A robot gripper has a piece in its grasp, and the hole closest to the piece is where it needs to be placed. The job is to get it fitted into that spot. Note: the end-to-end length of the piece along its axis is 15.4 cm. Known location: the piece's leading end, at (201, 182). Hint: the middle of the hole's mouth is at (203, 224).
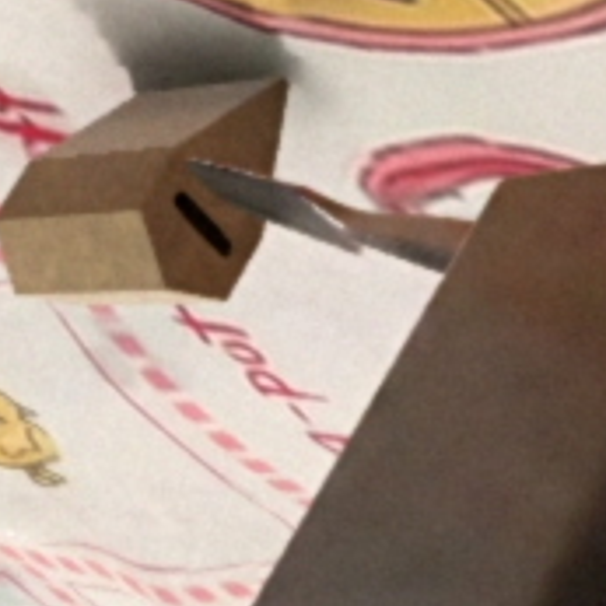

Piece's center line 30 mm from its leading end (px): (385, 220)

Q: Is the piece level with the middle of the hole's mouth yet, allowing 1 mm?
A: No
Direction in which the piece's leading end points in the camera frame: [-0.43, -0.07, 0.90]

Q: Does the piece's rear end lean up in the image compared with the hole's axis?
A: No

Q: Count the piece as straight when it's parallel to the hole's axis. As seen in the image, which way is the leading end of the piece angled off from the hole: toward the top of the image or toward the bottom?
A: top

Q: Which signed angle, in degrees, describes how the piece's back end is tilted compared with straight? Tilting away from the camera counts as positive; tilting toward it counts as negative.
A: -13°

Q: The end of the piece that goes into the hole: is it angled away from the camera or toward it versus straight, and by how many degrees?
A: Away from the camera, 13°

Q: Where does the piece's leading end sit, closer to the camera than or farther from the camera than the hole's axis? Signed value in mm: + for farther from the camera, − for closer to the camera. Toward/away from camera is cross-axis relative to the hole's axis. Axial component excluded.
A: -4

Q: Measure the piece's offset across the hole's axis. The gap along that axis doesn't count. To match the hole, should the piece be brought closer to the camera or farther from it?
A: Farther
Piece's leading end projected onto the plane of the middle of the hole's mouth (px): (165, 185)
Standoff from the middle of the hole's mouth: 5 mm
